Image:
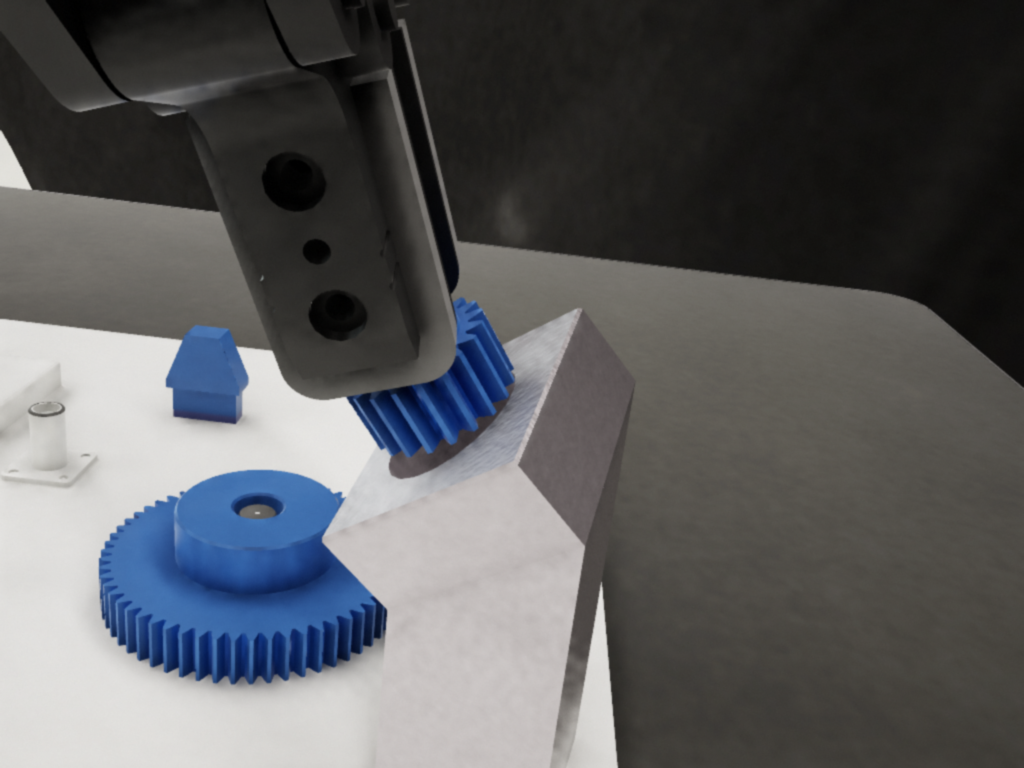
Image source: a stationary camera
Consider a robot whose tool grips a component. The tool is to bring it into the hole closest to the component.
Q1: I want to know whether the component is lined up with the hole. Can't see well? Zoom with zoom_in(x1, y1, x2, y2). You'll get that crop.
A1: zoom_in(340, 260, 650, 570)
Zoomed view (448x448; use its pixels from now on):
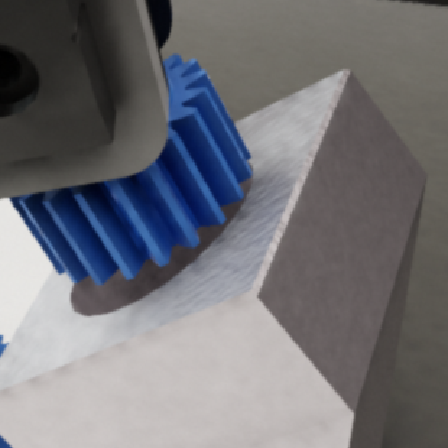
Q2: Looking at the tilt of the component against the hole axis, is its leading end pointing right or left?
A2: left
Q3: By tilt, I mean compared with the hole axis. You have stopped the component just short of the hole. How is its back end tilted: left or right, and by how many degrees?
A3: Right, 7°
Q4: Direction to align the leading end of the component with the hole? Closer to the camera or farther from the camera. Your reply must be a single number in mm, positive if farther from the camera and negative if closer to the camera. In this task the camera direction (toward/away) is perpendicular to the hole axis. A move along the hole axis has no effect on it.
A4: 3.5
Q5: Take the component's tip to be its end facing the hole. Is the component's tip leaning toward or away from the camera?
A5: It's leaning away from the camera.
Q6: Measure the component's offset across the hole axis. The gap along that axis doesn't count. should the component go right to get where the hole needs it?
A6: no
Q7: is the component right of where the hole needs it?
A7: yes
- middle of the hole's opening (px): [160, 233]
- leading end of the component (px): [150, 206]
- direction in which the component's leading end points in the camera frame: [0.42, 0.76, 0.49]
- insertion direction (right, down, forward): [0.58, 0.73, 0.35]
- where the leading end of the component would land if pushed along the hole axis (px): [175, 236]
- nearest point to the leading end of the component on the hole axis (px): [135, 204]
